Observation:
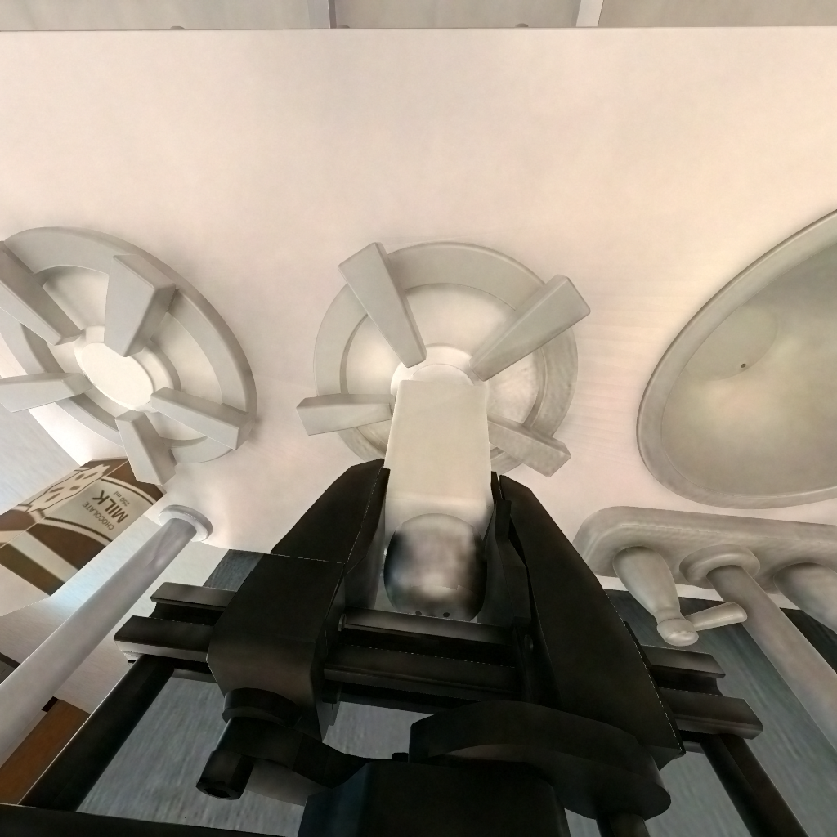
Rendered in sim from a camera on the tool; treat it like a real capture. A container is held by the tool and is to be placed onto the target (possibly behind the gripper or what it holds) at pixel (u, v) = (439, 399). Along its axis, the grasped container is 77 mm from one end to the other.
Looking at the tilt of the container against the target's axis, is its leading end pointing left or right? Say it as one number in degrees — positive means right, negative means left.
0
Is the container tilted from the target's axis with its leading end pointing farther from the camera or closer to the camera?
closer
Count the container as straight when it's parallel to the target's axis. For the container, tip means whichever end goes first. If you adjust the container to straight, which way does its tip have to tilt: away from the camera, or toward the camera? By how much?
Away from the camera, 4 degrees
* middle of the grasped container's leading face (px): (438, 417)
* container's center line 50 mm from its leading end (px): (432, 515)
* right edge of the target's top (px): (476, 401)
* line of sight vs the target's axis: 28 deg
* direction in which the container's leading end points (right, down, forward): [0.09, -0.58, 0.81]
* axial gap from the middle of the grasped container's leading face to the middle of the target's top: 18.2 mm
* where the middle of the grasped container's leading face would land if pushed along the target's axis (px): (439, 398)
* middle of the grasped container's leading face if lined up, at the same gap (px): (438, 418)
